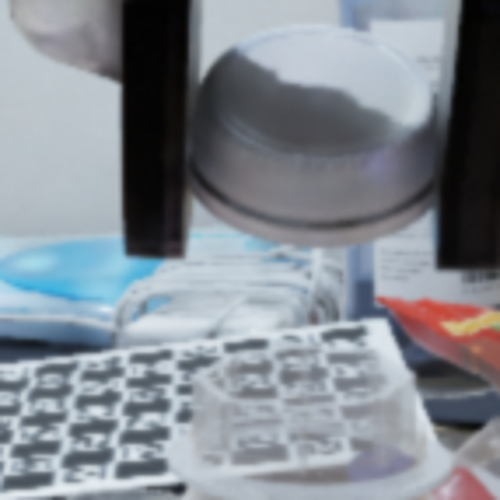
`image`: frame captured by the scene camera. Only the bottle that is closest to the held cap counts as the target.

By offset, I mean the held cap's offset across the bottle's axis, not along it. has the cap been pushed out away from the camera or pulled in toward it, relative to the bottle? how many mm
pushed out away from the camera, 15 mm

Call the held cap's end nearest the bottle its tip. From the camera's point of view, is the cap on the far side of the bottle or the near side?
The far side

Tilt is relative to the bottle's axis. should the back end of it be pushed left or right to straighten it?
left

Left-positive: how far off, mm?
-2 mm

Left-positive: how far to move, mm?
2 mm

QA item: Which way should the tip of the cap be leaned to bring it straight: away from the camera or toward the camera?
The tip should be leaned 31° toward the camera.
